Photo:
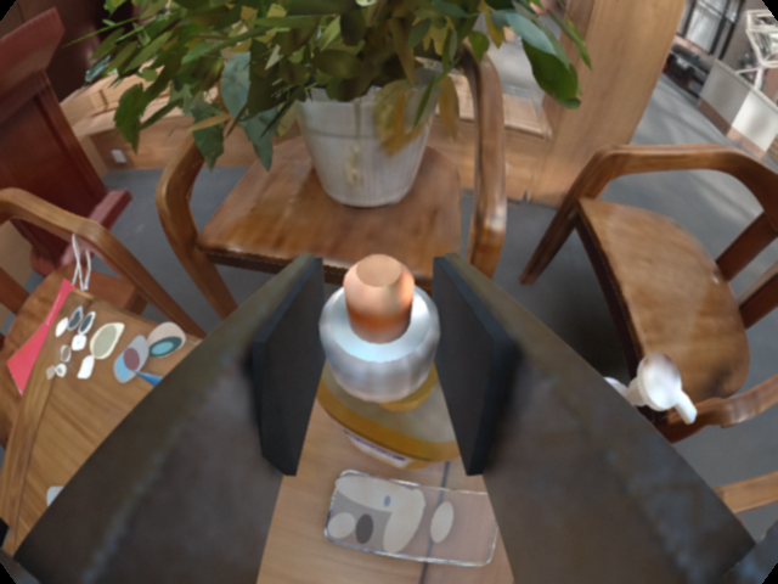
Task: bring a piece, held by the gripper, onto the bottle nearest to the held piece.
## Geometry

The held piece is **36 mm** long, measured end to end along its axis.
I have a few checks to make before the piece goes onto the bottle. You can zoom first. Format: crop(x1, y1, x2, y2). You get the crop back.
crop(300, 240, 520, 460)
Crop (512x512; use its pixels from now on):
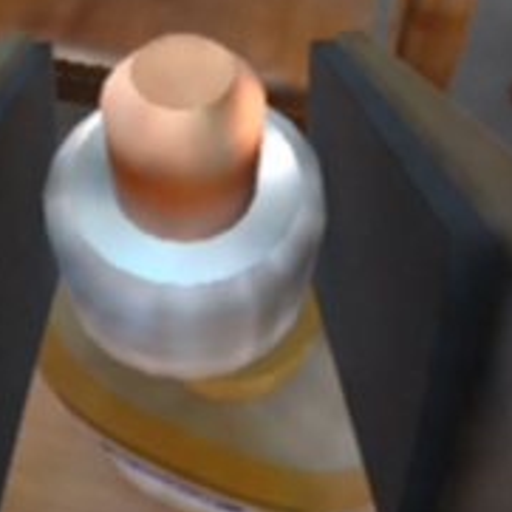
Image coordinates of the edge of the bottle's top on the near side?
[232, 379]
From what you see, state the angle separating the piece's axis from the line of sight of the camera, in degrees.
28°
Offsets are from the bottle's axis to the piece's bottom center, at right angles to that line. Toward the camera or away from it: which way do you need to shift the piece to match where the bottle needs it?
Away
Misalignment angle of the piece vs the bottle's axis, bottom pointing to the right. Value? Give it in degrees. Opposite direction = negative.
+1
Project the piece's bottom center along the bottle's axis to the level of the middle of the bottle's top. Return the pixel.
[188, 301]
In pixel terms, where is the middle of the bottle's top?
[236, 295]
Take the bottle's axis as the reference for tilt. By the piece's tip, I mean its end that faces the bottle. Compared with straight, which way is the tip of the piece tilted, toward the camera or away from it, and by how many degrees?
Toward the camera, 7°
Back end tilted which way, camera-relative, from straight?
Away from the camera.
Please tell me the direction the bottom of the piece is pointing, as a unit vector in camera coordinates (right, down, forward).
[-0.01, 0.63, 0.78]
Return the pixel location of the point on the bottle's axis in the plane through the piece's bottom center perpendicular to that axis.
[241, 258]
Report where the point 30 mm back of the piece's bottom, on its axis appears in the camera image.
[183, 114]
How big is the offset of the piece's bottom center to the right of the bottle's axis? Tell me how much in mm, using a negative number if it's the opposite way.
-6.9
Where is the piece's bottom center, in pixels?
[187, 264]
